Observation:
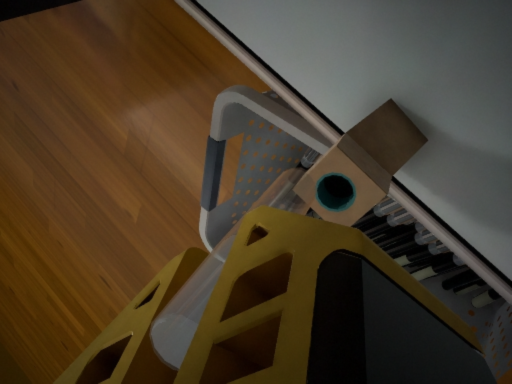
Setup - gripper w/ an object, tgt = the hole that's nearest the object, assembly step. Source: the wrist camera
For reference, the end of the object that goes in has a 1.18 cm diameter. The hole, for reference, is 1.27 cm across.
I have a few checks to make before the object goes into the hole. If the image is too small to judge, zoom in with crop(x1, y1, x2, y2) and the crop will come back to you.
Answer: crop(230, 80, 400, 250)
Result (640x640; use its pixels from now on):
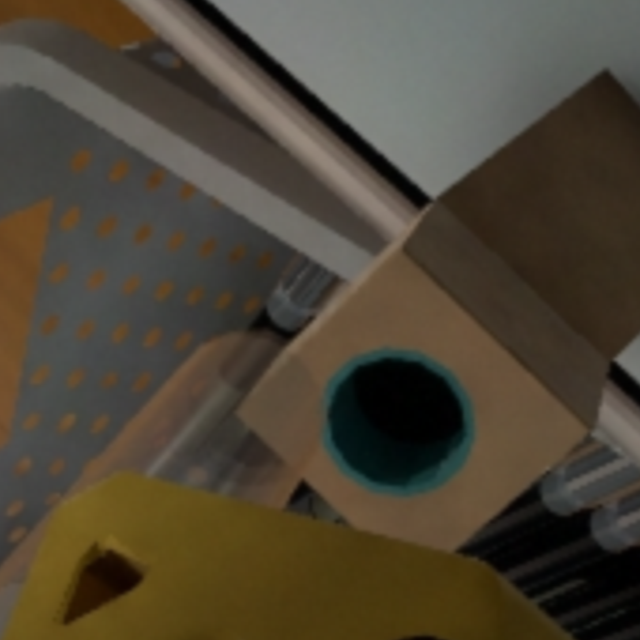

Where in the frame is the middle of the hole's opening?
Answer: [395, 423]

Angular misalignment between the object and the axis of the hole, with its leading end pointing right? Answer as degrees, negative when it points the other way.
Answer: 0

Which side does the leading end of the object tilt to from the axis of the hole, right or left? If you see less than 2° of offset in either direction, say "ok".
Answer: ok

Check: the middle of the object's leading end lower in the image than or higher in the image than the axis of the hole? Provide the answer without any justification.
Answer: Higher

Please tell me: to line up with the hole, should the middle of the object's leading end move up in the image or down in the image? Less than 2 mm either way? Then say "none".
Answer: Down

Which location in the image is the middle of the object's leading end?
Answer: [256, 398]

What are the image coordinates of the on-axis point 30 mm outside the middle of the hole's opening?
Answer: [328, 551]

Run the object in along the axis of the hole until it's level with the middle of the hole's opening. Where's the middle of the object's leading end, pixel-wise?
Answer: [342, 286]

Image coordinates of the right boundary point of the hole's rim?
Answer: [465, 431]

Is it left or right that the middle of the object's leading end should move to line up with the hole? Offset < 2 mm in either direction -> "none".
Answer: Right

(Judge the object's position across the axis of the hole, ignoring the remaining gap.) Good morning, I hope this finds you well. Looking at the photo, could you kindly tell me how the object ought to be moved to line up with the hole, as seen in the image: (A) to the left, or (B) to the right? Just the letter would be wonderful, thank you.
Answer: B
